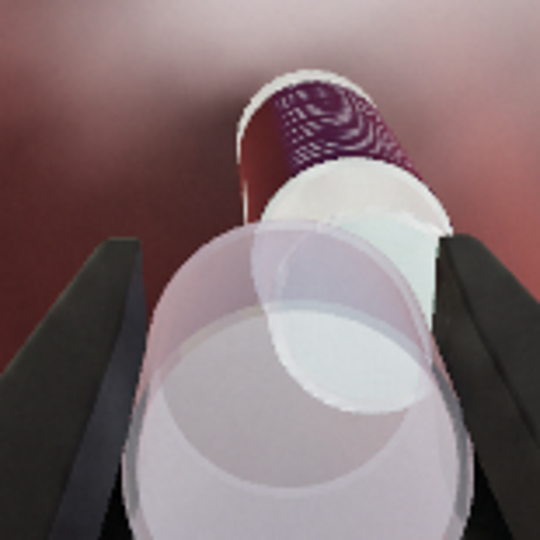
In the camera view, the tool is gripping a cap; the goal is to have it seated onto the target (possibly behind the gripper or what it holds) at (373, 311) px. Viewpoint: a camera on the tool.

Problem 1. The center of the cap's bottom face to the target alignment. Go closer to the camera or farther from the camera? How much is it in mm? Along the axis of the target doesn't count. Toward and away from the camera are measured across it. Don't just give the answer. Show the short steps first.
Leading end at [288, 358], target at [373, 311]
Gap along the axis ≈ 26.0 mm
Pushed straight on, it lands at [273, 271]
Its miss has a component of 65.4 px closer to the camera
Scale that way ≈ 9.25 px/mm
Offset = 65.4 / 9.25 = 7.1 mm
Final answer: farther, 7.1 mm
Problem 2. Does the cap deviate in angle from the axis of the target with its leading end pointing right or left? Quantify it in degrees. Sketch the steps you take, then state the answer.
Leading end at [288, 358]
20 mm back along its center line: [296, 450]
If it were straight, that would be at [305, 454]
The difference has a component of 7.8 px left
At about 13.49 px/mm, that's 7.8 / 13.49 = 0.6 mm
Its tail end leans asin(0.6 / 20) = 2° that way, so its leading end points right
Final answer: right, 2°
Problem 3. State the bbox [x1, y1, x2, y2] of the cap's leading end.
[147, 217, 430, 498]
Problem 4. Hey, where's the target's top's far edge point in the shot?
[400, 411]
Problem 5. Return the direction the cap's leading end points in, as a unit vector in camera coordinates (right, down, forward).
[0.00, -0.03, 1.00]
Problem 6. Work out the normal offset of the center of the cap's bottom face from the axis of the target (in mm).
11.5 mm
